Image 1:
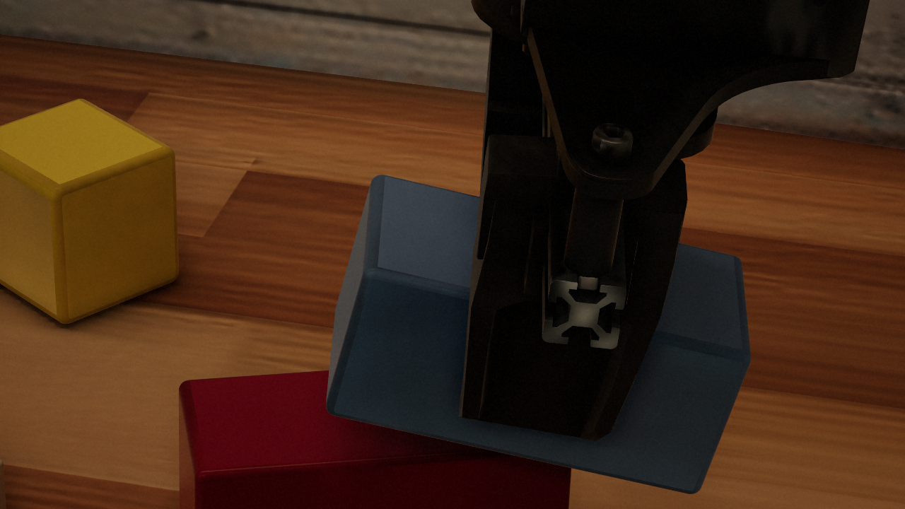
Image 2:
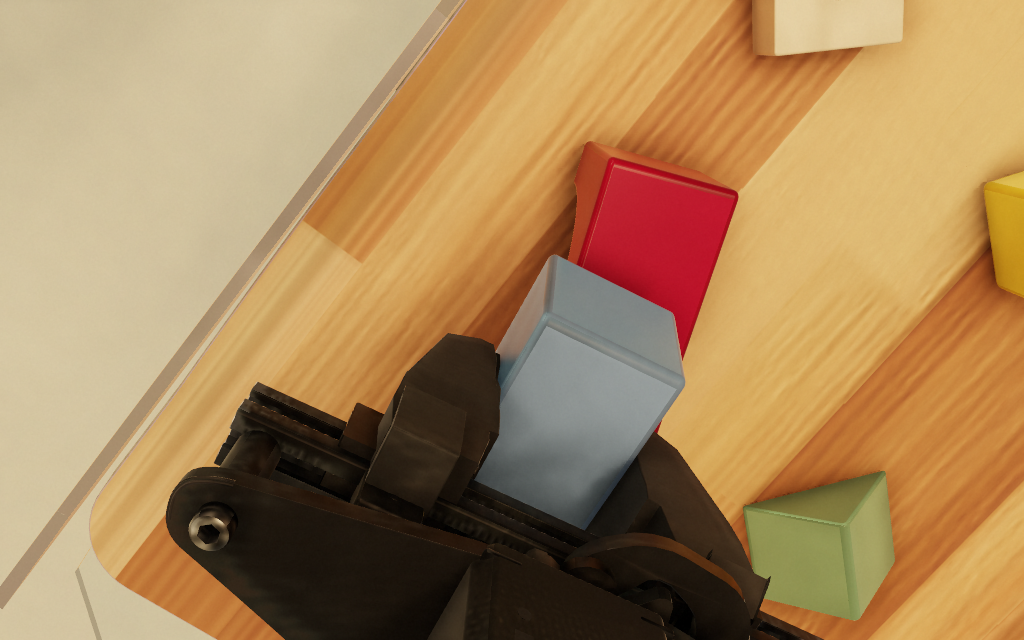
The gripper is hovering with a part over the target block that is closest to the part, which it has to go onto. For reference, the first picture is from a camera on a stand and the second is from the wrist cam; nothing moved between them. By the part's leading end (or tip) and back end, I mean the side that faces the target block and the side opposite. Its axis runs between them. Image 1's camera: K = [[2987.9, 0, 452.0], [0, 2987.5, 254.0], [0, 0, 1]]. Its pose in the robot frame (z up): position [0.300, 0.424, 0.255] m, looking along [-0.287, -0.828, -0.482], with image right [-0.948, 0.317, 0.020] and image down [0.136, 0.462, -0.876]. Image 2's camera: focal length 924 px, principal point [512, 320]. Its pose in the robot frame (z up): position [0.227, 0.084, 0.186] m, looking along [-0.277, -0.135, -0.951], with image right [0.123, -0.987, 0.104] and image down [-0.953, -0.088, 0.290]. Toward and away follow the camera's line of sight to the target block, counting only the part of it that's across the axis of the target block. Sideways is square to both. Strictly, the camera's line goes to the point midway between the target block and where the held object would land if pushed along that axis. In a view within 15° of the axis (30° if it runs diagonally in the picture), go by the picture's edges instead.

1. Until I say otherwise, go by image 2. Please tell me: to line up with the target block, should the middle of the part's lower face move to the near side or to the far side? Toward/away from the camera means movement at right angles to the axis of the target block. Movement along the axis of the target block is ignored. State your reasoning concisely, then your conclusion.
Image 2: leading end at [544, 396], target block at [633, 312]
Image 1: leading end at [513, 404], target block at [372, 410]
Let g be the gap along the axis, d the offset away from image 2's camera, and s the offset to the right in image 2
s ≈ -24.9 mm
In image 2 it looks 2.1 mm out along the axis: 0.36 g + 0.92 d + 0.16 s = 2.1
In image 1 it looks 1.1 mm out along the axis: 0.85 g + 0.42 d + 0.31 s = 1.1
Solving: g = 8.8 mm, d = 3.2 mm
Final answer: Near side
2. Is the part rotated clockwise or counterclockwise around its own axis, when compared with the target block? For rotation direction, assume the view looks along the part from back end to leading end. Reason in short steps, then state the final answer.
Across its leading end, its midline runs from [484, 368] to [602, 423]
Matched to the target block, that would run from [480, 378] to [607, 414]
So it's rolled about 11° clockwise
Final answer: Clockwise
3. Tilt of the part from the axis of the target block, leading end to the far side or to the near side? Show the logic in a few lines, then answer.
Leading end at [544, 396]
20 mm back along its center line: [538, 451]
If it were straight, that would be at [558, 436]
The difference has a component of 5.3 px to the far side
At about 4.89 px/mm, that's 5.3 / 4.89 = 1.1 mm
Its back end leans asin(1.1 / 20) = 3° that way, so its leading end points to the near side
Final answer: Near side
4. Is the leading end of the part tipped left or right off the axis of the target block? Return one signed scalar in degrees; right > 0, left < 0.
14
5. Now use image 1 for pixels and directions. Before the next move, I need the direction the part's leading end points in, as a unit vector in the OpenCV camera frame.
[-0.25, 0.80, 0.55]
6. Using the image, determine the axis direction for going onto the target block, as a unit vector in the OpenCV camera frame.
[-0.02, 0.88, 0.48]
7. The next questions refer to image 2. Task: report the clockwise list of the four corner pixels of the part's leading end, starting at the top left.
[552, 249], [676, 311], [537, 522], [426, 471]
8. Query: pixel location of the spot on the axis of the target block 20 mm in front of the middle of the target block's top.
[656, 341]
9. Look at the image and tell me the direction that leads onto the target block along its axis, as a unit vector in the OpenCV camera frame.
[-0.10, -0.29, 0.95]
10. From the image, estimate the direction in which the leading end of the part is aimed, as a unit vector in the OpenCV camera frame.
[0.09, -0.45, 0.89]
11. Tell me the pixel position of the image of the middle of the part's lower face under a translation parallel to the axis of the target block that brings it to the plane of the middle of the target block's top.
[538, 381]
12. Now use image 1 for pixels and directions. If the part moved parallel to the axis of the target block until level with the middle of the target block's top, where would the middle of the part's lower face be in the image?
[511, 452]
